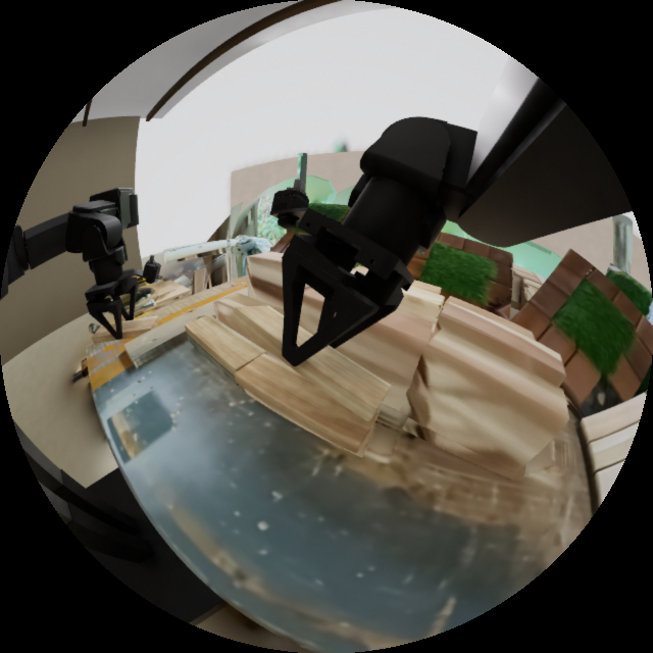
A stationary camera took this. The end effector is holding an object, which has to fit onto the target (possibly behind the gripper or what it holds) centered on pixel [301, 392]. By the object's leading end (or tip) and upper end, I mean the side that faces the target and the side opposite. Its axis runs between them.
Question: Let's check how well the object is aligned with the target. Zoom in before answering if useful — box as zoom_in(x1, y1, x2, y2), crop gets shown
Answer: zoom_in(150, 280, 420, 550)
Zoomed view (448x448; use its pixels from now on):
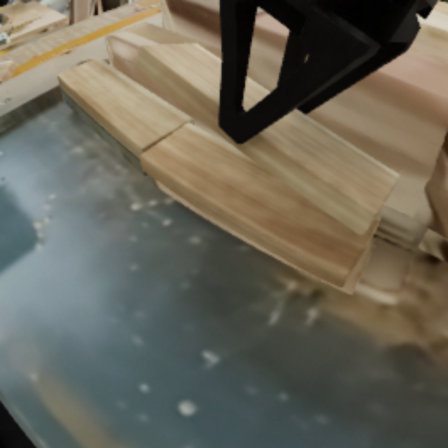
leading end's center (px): (255, 131)
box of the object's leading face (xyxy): [133, 61, 388, 238]

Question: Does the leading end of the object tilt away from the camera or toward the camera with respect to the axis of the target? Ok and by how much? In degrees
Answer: toward, 9°

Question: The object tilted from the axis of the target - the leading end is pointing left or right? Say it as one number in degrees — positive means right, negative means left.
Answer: -21

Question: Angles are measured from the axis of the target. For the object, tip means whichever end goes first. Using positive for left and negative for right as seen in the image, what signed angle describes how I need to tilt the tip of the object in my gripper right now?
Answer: -21°
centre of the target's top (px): (250, 186)

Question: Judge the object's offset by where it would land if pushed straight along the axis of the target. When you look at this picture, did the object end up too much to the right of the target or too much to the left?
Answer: right
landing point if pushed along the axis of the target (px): (254, 186)
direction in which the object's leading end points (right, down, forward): [-0.40, 0.87, 0.30]

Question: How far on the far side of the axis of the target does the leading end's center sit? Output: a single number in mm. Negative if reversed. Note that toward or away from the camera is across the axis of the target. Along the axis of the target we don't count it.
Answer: 0

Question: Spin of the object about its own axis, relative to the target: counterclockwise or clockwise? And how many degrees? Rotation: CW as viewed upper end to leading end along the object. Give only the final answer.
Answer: clockwise, 1°
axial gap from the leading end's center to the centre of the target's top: 41 mm
